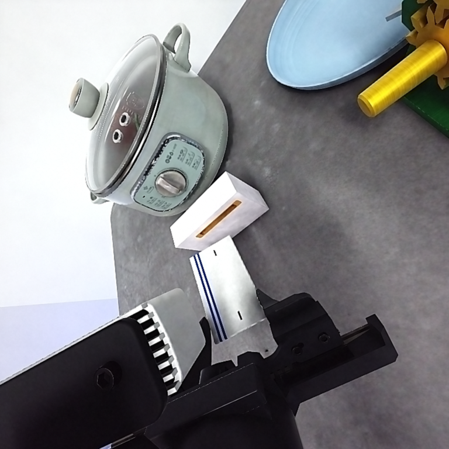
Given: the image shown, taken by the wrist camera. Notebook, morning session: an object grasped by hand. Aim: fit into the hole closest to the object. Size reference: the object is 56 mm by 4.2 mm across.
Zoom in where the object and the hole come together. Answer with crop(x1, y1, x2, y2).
crop(110, 200, 290, 380)
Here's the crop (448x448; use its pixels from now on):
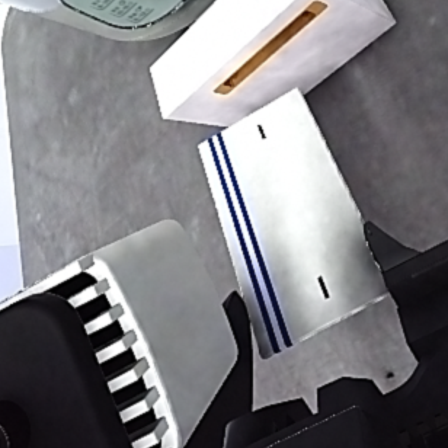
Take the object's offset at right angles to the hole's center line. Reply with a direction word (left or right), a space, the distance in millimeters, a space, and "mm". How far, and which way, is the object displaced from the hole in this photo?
left 19.9 mm
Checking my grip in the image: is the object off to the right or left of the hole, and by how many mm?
Left, 19.9 mm
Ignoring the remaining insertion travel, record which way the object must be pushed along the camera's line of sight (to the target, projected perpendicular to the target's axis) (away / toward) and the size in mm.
Toward, 12.8 mm
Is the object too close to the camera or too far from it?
Too far
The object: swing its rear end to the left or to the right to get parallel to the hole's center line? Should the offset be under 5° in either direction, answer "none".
none
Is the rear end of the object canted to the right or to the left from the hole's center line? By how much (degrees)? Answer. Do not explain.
Right, 1°
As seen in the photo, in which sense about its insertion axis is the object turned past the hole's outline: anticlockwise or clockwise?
clockwise
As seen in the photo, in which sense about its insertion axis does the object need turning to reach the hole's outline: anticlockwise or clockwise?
anticlockwise
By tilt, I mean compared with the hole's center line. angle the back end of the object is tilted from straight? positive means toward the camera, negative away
+7°
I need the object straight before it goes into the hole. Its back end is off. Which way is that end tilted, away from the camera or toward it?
Toward the camera.
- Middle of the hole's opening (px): (267,51)
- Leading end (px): (248,117)
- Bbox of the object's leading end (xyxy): [198, 86, 298, 146]
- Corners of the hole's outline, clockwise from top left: (221,84), (306,9), (317,14), (233,87)
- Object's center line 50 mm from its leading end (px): (284,211)
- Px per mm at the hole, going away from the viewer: 1.1
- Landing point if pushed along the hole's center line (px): (234,78)
